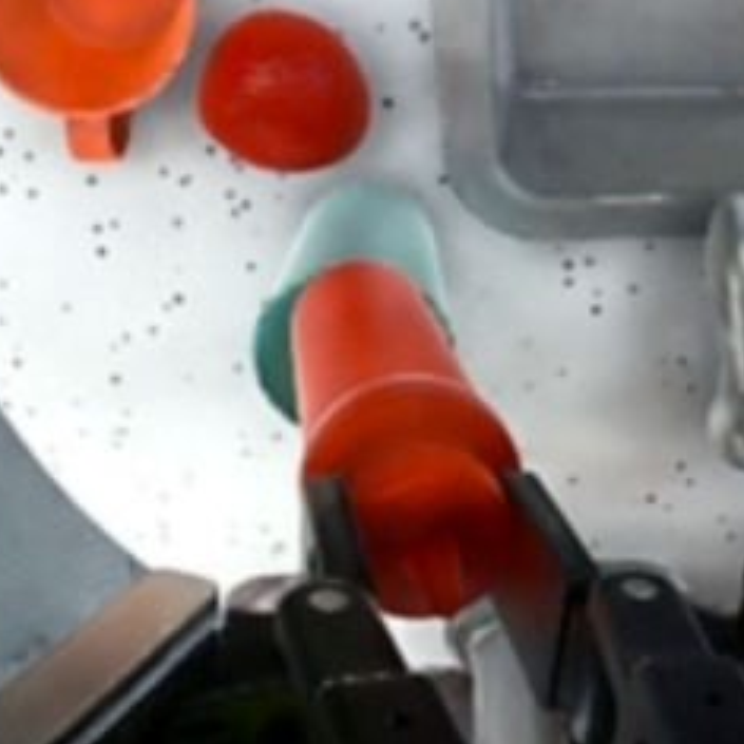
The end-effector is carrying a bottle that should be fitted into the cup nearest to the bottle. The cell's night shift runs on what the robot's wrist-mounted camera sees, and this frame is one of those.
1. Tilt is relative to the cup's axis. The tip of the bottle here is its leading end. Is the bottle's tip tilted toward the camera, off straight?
No.
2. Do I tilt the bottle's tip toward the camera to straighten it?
Yes.
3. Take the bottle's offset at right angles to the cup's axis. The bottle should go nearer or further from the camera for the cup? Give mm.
Further, 11.7 mm.
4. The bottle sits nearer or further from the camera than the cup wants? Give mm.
Nearer, 11.7 mm.
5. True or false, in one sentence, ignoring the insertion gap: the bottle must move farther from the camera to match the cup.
True, it must move farther from the camera.
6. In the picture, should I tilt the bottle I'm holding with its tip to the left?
No
